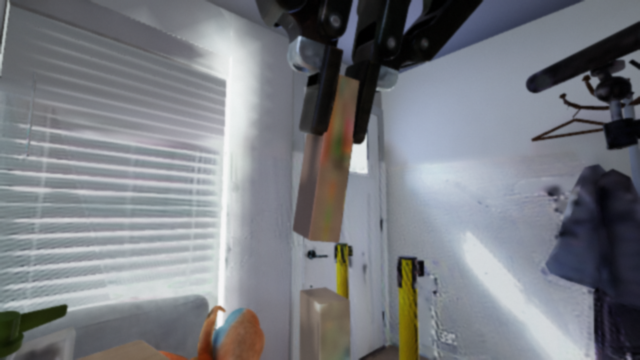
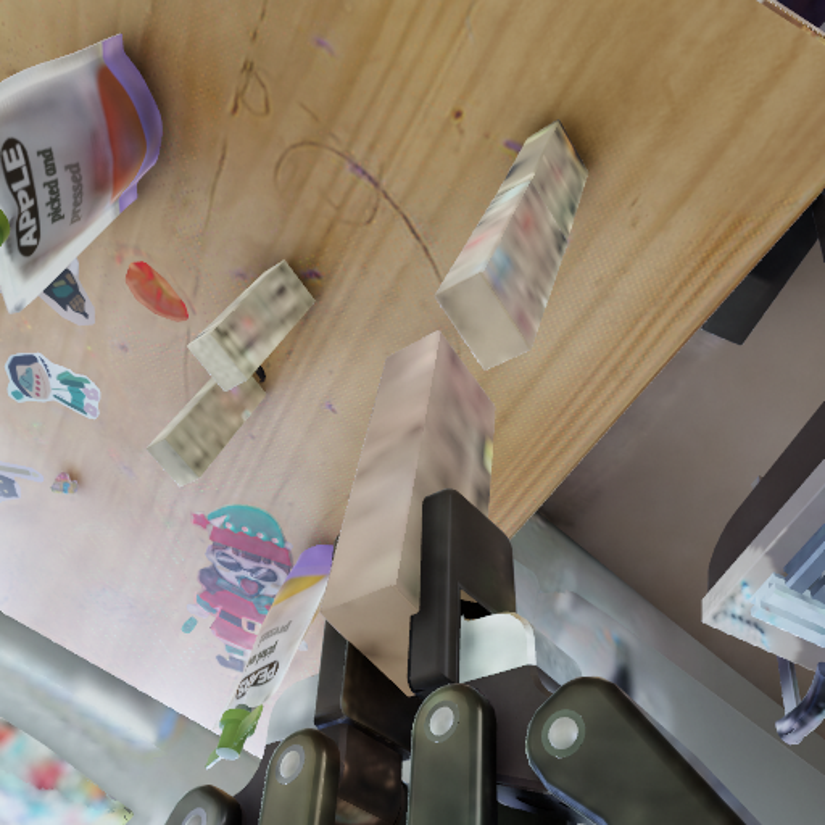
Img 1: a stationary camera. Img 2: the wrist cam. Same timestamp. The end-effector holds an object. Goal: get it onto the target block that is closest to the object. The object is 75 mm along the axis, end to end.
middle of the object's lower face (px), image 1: (314,236)
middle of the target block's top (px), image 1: (323,294)
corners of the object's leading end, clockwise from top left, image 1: (291,230), (318,233), (339,243), (308,240)
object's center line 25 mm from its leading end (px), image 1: (321,185)
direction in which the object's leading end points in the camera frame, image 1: [-0.15, 0.99, -0.05]
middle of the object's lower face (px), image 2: (441,382)
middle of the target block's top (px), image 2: (482,323)
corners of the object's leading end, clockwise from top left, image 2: (385,356), (439,328), (496,407), (444,431)
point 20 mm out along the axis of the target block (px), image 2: (465,362)
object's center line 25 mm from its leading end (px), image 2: (431,449)
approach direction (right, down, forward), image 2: [0.27, -0.55, 0.79]
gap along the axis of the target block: 0.0272 m
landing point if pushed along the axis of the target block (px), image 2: (467,328)
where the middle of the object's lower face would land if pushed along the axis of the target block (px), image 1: (314,295)
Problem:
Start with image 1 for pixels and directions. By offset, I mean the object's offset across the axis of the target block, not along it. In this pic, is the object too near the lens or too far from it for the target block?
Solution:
Too near
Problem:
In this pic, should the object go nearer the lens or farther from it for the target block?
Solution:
Farther
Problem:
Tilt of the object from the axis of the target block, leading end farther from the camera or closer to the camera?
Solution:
farther
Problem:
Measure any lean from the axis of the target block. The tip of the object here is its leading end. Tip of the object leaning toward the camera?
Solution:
No
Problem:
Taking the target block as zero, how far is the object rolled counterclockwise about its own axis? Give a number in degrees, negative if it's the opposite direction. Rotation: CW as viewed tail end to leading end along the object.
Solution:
-1
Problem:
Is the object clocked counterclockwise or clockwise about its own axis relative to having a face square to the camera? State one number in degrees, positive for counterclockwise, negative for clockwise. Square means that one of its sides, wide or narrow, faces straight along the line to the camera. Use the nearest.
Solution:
23
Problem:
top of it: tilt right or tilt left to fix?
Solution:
left
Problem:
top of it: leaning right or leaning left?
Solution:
right
